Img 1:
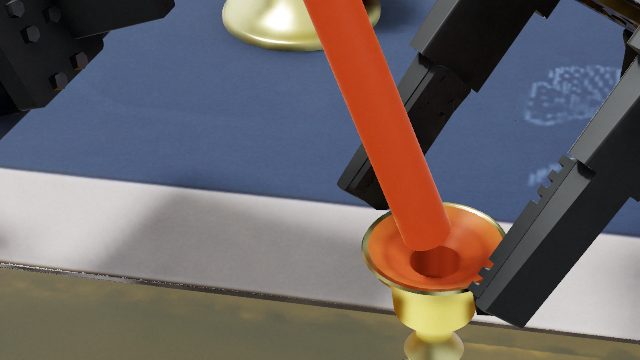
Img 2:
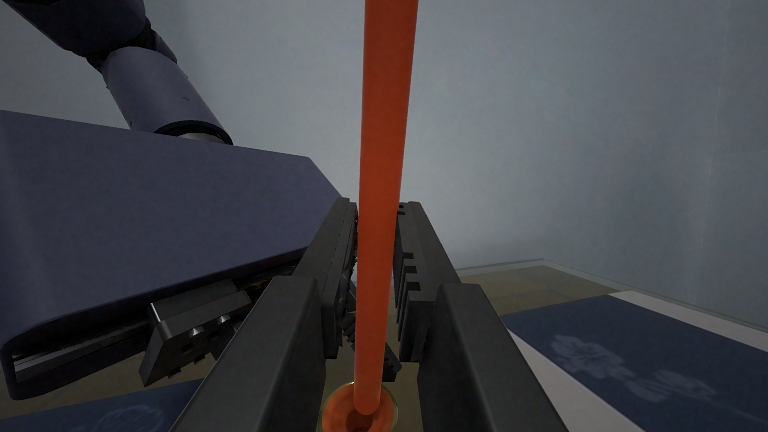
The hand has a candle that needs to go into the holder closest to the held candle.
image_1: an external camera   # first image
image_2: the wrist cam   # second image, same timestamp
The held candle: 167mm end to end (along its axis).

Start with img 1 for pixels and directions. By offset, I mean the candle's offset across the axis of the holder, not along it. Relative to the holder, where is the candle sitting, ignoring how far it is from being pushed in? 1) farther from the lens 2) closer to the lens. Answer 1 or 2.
2
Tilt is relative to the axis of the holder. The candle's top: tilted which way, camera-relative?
Away from the camera.
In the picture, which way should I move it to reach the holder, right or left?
right
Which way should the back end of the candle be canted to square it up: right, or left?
It should be canted right.
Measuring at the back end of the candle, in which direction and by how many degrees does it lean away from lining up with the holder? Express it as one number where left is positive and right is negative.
+19°
